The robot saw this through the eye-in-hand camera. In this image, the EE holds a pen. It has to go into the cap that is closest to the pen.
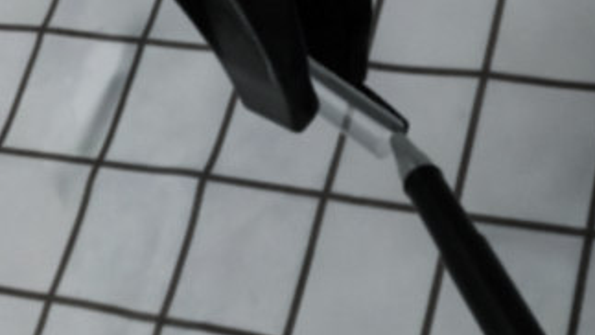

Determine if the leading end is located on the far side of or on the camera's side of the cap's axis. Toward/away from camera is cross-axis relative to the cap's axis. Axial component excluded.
Camera's side

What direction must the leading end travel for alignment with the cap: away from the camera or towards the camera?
Away

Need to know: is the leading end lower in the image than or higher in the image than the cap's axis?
Higher

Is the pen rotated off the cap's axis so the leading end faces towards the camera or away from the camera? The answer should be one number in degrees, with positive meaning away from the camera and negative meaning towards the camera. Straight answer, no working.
24

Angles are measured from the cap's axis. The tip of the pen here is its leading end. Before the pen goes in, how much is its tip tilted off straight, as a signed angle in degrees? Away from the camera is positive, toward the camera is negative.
+24°

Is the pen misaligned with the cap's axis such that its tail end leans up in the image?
No

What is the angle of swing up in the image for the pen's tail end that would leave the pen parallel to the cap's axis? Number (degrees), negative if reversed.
16

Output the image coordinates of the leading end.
(396, 138)

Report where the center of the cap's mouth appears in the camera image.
(390, 140)

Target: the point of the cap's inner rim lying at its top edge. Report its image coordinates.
(401, 123)

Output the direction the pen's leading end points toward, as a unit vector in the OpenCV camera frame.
[-0.32, -0.69, 0.64]

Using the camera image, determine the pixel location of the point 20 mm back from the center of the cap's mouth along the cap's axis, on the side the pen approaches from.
(458, 189)

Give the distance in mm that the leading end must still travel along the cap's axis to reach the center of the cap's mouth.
4.0 mm

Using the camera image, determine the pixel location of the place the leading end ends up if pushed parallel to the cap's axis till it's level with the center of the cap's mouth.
(383, 128)

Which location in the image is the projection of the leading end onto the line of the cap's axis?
(403, 149)
